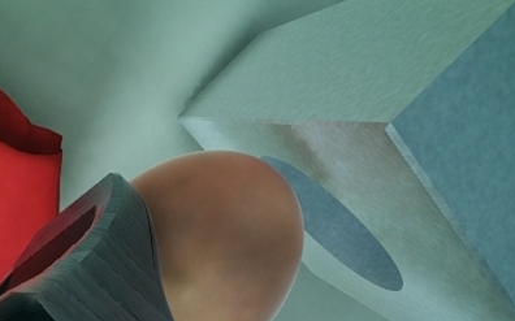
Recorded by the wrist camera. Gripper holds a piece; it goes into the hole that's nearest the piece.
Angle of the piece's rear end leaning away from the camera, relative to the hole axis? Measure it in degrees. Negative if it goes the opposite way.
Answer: +0.5
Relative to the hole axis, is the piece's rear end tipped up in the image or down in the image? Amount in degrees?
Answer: up, 1.4°
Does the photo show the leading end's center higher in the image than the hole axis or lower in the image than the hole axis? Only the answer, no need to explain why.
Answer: higher
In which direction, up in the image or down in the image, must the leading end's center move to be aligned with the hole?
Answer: down
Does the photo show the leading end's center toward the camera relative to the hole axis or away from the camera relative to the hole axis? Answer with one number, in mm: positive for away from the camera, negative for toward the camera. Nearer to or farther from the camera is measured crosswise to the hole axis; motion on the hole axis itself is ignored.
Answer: -23
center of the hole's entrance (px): (325, 224)
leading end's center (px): (280, 176)
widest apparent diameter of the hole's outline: 192 px
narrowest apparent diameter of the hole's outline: 45 px
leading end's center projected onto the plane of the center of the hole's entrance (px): (296, 160)
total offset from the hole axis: 27 mm
